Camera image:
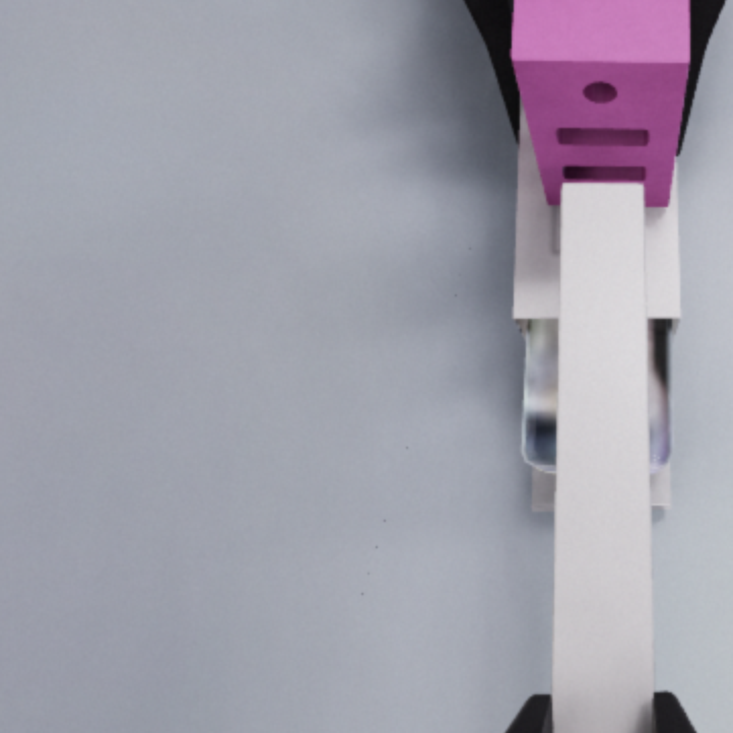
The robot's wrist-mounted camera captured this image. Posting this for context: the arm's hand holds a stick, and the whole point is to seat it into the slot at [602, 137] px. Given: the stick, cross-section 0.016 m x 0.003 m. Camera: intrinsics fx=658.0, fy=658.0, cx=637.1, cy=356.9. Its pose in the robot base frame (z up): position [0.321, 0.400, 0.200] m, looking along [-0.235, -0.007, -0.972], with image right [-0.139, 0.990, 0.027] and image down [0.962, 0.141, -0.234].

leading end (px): (602, 186)
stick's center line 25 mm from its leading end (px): (603, 305)
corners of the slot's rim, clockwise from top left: (554, 127), (649, 129), (648, 146), (557, 144)
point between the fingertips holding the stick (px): (603, 725)
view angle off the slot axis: 58 degrees
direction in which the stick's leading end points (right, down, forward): [-0.02, -0.96, 0.30]
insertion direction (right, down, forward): [0.00, -0.97, 0.23]
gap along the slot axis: 14.2 mm
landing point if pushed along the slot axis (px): (604, 121)
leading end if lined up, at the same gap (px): (601, 199)

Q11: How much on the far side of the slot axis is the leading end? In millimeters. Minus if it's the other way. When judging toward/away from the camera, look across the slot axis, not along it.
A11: -5.6

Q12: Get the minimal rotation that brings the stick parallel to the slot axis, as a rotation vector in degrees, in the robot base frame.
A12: [0, 4, -1]

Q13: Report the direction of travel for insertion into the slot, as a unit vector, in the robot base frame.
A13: [-0.99, -0.13, 0.00]

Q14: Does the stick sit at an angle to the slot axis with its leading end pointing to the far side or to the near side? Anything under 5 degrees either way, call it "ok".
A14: ok

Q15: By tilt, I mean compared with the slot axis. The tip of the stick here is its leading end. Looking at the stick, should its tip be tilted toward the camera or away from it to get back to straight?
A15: toward

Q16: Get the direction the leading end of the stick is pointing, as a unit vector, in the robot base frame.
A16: [-0.99, -0.15, -0.06]

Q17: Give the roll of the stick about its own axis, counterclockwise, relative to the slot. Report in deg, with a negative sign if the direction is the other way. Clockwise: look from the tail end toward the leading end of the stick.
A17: -1
